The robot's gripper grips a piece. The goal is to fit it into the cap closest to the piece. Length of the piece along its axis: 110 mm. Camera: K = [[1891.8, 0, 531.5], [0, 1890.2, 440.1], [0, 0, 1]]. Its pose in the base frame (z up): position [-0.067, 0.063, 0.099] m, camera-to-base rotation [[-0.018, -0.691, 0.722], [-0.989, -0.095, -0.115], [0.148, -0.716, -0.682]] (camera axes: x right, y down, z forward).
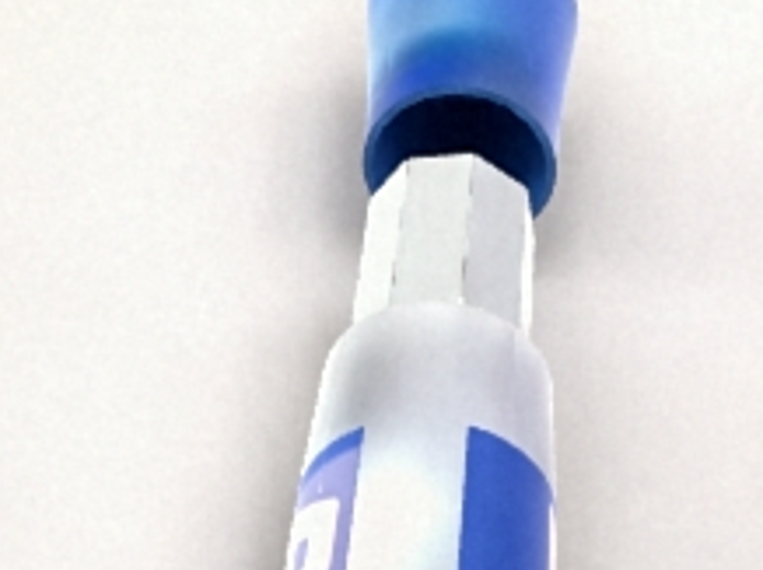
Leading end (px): (452, 220)
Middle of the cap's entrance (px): (459, 169)
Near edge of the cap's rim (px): (466, 94)
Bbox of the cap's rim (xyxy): [371, 94, 547, 238]
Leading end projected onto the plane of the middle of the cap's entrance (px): (458, 152)

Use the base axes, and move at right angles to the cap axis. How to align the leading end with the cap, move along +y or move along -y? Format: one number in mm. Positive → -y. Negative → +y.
0.2

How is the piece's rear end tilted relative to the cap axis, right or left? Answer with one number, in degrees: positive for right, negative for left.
0

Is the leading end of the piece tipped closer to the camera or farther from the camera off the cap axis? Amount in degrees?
Closer, 1°

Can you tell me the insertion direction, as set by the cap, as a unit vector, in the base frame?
[1.00, -0.04, 0.00]

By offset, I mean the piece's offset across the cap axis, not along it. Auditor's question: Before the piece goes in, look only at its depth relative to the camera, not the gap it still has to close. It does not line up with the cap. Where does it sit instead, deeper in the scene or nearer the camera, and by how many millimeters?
Nearer the camera, 1.6 mm

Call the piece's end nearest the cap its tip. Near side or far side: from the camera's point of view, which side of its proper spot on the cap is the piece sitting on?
Near side

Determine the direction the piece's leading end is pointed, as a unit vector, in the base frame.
[1.00, -0.04, 0.02]

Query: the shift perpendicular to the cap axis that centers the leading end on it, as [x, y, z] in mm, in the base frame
[0.0, -0.2, -1.5]

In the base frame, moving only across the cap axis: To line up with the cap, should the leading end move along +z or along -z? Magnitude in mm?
-z, 1.5 mm
